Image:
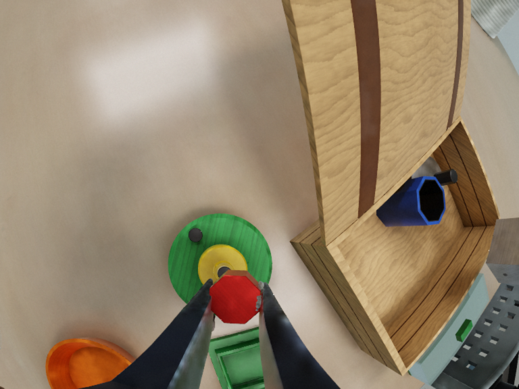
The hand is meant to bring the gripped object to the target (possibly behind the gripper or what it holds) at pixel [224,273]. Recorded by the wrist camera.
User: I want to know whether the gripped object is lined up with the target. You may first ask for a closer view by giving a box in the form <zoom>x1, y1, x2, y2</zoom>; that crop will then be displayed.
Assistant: <zoom>190, 230, 290, 330</zoom>
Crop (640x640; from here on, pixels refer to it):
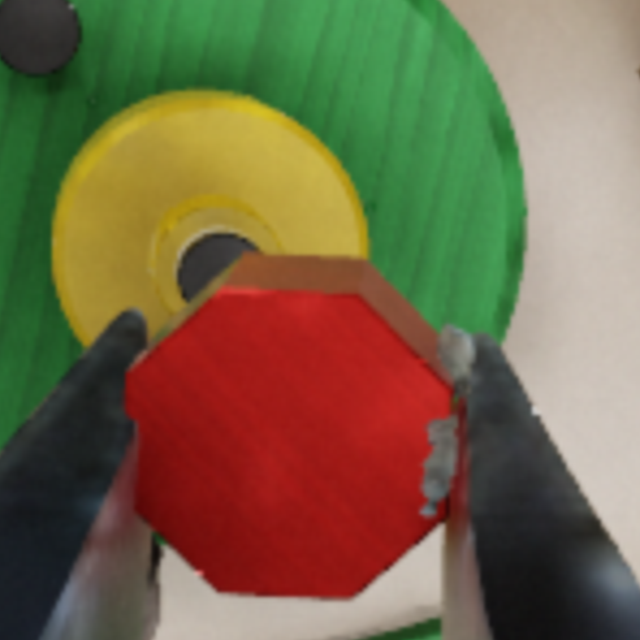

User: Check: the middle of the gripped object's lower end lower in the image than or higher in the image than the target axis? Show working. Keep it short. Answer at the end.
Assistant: Leading end at (301, 393), target at (223, 278)
Gap along the axis ≈ 29.9 mm
Pushed straight on, it lands at (252, 308)
Its miss has a component of 30.3 px down in the image
Scale that way ≈ 11.12 px/mm
Offset = 30.3 / 11.12 = 2.7 mm
Answer: Lower

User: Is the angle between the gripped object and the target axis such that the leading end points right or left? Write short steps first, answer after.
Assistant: Leading end at (301, 393)
10 mm back along its center line: (291, 429)
If it were straight, that would be at (324, 431)
The difference has a component of 32.0 px left
At about 15.6 px/mm, that's 32.0 / 15.6 = 2.1 mm
Its rear end leans asin(2.1 / 10) = 12° that way, so its leading end points right
Answer: Right

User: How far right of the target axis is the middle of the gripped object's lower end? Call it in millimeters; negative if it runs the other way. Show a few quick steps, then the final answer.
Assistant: Leading end at (301, 393), target at (223, 278)
Gap along the axis ≈ 29.9 mm
Pushed straight on, it lands at (252, 308)
Its miss has a component of 28.3 px right
Scale that way ≈ 11.43 px/mm
Offset = 28.3 / 11.43 = 2.5 mm
Answer: 2.5

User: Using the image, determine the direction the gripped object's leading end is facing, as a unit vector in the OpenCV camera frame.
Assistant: [-0.02, 0.14, 0.99]
